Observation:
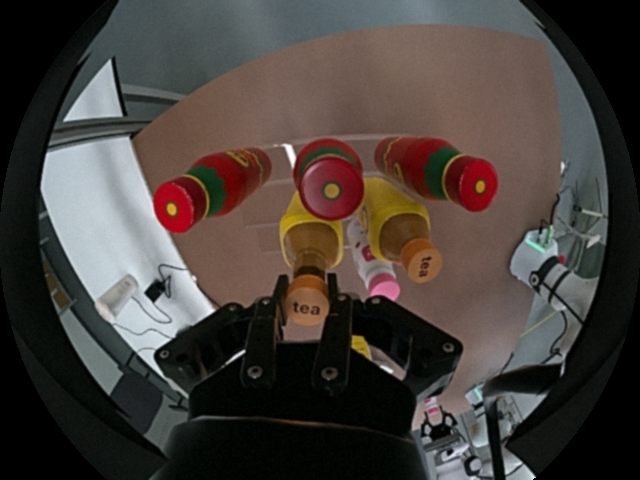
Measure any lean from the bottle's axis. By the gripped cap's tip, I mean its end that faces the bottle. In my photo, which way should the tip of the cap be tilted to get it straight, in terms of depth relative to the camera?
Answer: Toward the camera

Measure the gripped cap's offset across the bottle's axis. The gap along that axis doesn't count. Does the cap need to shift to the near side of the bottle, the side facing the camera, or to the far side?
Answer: near

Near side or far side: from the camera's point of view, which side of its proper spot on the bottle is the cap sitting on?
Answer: Far side
